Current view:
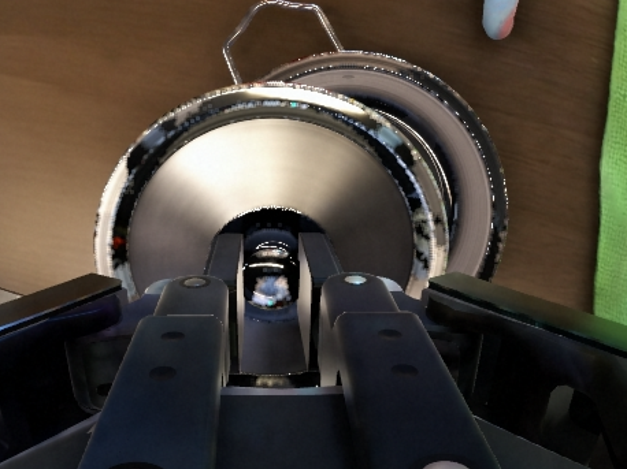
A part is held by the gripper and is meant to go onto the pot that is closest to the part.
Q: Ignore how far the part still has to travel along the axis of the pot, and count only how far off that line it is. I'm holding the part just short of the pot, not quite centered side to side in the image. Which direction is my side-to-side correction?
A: Rightward.

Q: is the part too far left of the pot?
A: yes

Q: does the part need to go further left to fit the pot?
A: no

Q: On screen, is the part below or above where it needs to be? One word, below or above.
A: below

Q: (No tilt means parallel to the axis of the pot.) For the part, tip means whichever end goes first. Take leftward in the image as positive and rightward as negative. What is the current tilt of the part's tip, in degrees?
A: 6.5°

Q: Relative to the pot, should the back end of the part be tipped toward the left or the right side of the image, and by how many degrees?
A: Toward the left side, 6.5 degrees

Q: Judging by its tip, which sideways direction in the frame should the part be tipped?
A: Right

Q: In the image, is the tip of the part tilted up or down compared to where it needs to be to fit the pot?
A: up

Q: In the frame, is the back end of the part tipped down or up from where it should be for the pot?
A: down
